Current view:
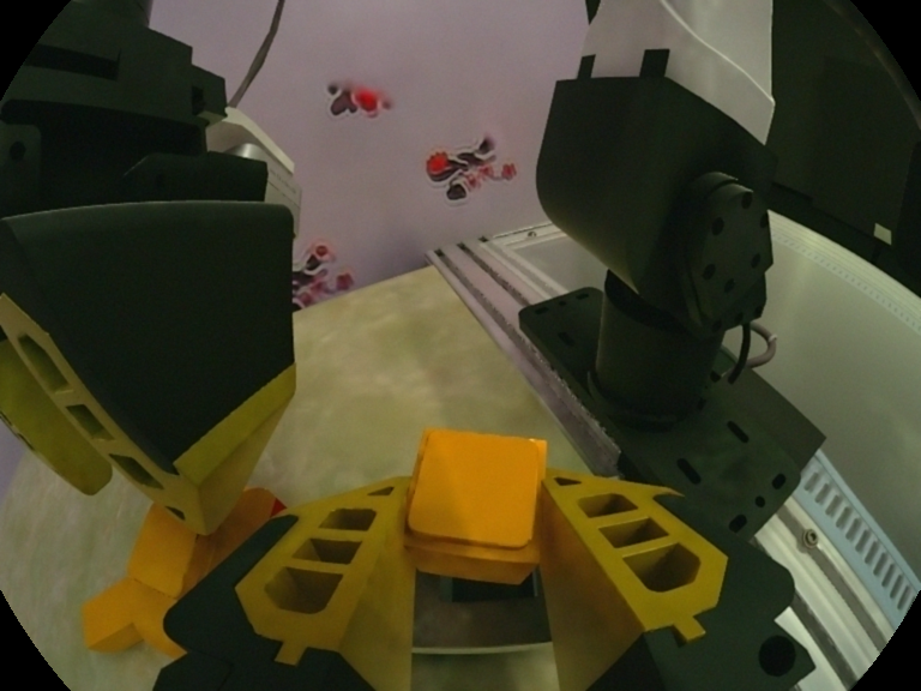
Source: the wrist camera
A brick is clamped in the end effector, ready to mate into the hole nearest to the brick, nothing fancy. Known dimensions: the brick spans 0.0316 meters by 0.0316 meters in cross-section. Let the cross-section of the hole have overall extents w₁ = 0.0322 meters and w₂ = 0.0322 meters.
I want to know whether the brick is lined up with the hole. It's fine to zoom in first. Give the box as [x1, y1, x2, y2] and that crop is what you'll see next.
[350, 390, 570, 610]
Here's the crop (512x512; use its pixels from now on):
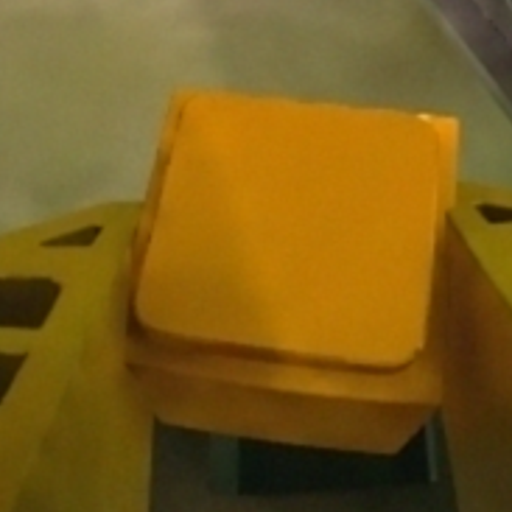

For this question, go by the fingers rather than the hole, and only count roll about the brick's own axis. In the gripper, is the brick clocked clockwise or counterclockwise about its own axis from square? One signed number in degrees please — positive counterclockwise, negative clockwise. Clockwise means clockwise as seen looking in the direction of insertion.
-11.3

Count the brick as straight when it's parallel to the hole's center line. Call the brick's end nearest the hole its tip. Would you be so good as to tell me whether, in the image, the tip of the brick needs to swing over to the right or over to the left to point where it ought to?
It needs to swing 4.4° over to the right.

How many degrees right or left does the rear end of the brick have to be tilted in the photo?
4.4° left.

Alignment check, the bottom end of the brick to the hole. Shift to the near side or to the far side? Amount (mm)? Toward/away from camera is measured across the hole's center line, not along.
5 mm to the near side

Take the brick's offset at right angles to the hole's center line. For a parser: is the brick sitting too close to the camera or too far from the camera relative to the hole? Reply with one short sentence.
It is too far from the camera.

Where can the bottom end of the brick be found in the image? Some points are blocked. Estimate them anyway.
[295, 334]

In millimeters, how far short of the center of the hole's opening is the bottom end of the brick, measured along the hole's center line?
12 mm

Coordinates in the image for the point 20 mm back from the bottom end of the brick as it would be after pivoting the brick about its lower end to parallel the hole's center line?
[276, 275]

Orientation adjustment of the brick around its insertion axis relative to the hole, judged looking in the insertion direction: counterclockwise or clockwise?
counterclockwise

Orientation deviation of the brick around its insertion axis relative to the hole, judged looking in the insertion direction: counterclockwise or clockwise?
clockwise

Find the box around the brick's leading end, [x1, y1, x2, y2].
[160, 220, 417, 454]

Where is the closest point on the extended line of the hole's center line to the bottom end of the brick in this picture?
[310, 365]

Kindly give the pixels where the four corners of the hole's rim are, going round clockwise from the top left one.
[213, 303], [416, 286], [437, 481], [208, 495]

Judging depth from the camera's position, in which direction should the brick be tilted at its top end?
Away from the camera's position

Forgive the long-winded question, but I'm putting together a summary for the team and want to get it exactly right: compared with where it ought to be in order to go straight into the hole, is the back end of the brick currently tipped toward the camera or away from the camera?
Toward

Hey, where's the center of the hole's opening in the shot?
[318, 390]

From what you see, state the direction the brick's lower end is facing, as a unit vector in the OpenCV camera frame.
[0.04, 0.71, 0.71]

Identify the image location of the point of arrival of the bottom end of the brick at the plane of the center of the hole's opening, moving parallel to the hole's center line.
[304, 361]
